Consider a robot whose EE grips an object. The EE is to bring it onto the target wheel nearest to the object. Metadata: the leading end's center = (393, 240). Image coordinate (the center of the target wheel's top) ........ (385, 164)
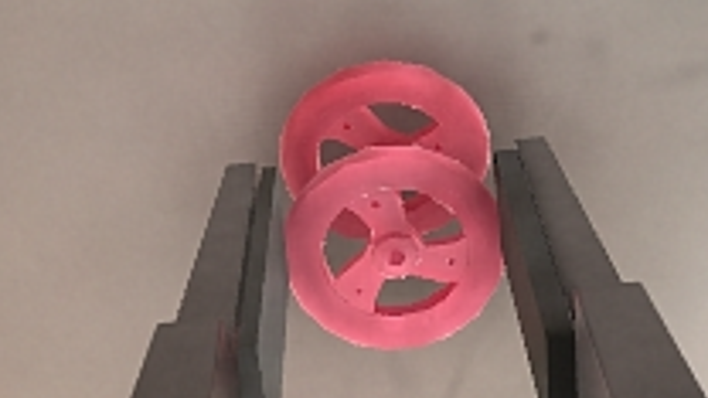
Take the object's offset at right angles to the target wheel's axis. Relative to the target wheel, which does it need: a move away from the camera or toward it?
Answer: toward

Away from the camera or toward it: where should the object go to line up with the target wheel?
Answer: Toward it

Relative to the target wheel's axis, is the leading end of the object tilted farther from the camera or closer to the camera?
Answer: Farther

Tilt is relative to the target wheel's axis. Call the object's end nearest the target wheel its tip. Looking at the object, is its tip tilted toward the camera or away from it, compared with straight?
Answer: away

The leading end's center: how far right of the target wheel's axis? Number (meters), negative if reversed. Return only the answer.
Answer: 0.0004

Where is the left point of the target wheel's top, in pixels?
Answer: (281, 172)

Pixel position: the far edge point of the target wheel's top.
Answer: (391, 246)

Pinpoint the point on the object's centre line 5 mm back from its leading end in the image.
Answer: (395, 258)

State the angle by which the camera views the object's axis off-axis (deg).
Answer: 29°

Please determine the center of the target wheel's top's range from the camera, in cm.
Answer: 17.0 cm

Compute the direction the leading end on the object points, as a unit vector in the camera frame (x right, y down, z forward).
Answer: [-0.02, -0.34, 0.94]

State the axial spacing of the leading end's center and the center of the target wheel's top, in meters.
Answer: 0.0107 m

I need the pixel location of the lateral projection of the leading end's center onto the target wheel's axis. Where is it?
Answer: (388, 210)

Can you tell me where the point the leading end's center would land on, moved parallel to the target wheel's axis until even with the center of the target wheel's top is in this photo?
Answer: (390, 193)

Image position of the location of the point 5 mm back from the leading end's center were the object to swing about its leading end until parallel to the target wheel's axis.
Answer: (395, 263)
